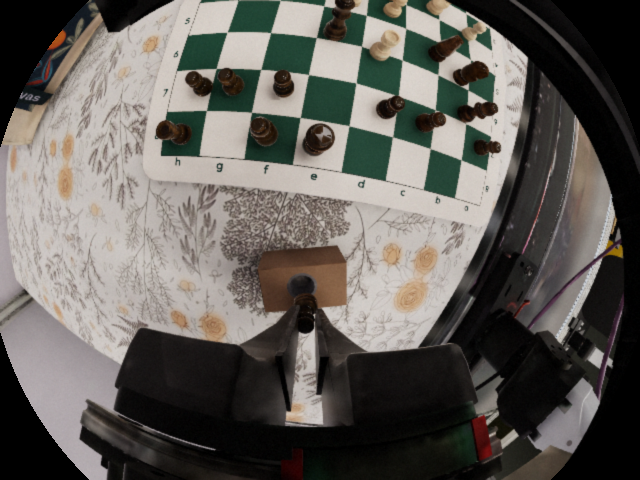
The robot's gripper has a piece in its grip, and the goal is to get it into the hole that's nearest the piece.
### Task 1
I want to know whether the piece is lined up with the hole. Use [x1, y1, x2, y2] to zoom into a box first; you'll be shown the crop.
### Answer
[260, 260, 360, 360]
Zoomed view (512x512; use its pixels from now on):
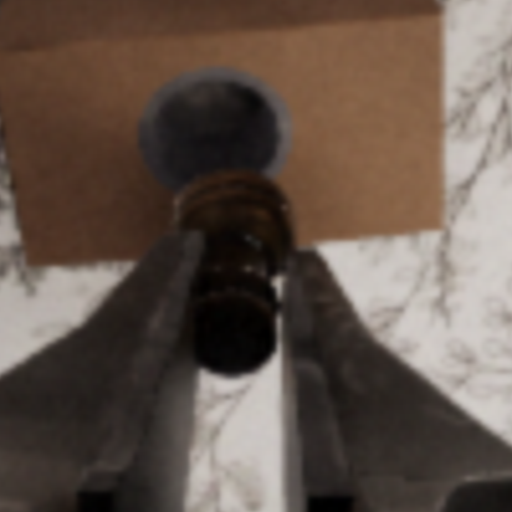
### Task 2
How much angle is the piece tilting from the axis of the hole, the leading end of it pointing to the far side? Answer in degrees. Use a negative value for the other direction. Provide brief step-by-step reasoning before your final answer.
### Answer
Leading end at [234, 217]
20 mm back along its center line: [231, 314]
If it were straight, that would be at [244, 307]
The difference has a component of 5.7 px to the far side
At about 6.51 px/mm, that's 5.7 / 6.51 = 0.9 mm
Its tail end leans asin(0.9 / 20) = 3° that way, so its leading end points to the near side
=> -3
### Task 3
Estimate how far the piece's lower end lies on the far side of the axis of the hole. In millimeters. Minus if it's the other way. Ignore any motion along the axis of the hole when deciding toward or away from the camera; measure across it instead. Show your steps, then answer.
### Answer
Leading end at [234, 217], hole at [215, 136]
Gap along the axis ≈ 8.6 mm
Pushed straight in, it lands at [231, 184]
Its miss has a component of 49.0 px to the far side
Scale that way ≈ 6.19 px/mm
Offset = 49.0 / 6.19 = 7.9 mm
=> 7.9
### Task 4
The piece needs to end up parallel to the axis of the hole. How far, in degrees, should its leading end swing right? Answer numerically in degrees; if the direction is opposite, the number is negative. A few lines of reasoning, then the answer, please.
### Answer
Leading end at [234, 217]
20 mm back along its center line: [231, 314]
If it were straight, that would be at [244, 307]
The difference has a component of 12.9 px left
At about 8.39 px/mm, that's 12.9 / 8.39 = 1.5 mm
Its tail end leans asin(1.5 / 20) = 4° that way, so its leading end points right
=> -4
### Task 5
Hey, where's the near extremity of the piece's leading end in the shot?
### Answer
[230, 167]
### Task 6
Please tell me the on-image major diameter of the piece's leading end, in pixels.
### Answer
122 px
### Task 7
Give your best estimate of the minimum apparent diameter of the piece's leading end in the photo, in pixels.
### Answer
97 px
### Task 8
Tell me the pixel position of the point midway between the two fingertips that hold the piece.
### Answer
[232, 228]
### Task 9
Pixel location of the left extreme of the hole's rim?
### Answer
[151, 141]
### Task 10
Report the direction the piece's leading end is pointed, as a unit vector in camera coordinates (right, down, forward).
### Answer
[-0.03, -0.35, 0.94]
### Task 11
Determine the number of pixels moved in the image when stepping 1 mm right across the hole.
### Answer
7.3
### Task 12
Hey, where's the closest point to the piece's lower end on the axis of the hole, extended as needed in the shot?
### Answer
[218, 168]
